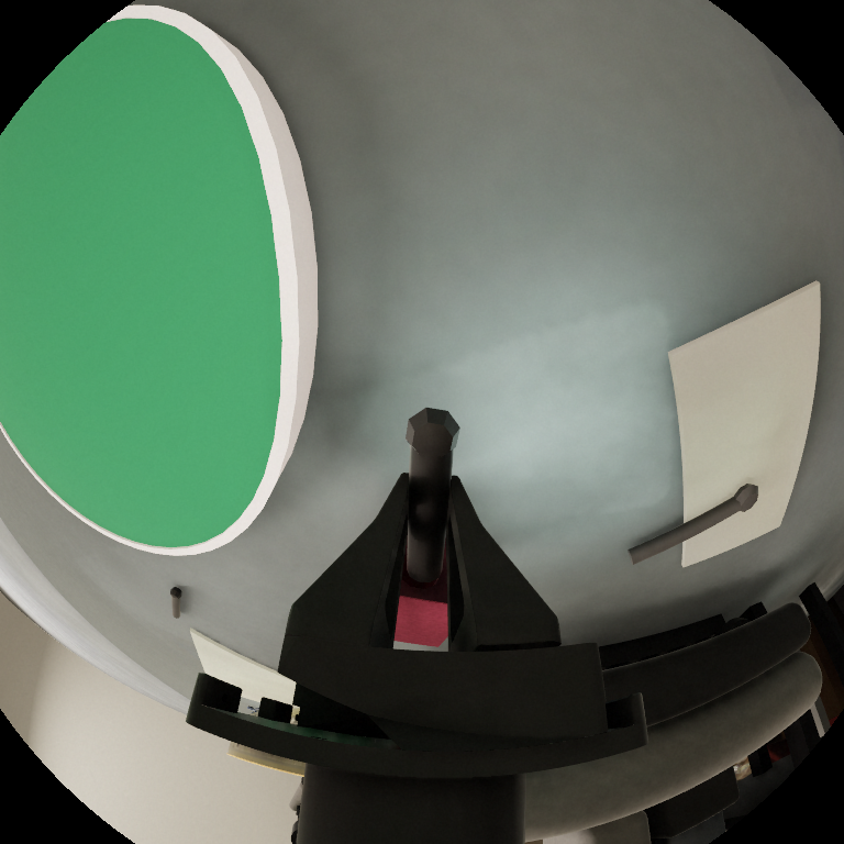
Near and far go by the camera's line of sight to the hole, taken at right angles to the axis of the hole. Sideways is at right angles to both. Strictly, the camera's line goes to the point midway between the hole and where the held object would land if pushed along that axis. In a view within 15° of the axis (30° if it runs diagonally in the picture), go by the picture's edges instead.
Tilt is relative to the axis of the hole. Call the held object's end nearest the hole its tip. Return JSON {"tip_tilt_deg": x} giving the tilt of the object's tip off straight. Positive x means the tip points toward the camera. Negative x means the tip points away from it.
{"tip_tilt_deg": 4}
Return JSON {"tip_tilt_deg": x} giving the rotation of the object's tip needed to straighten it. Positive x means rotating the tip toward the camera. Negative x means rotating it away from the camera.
{"tip_tilt_deg": -4}
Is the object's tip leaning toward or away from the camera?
It's leaning toward the camera.
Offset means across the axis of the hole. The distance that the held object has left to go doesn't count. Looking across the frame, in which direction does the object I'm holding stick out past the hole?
To the right.
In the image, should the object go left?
Yes
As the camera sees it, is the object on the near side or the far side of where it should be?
the near side
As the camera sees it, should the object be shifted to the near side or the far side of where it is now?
the far side
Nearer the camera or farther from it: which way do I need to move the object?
Farther from it.
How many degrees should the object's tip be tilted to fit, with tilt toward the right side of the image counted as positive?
-16°
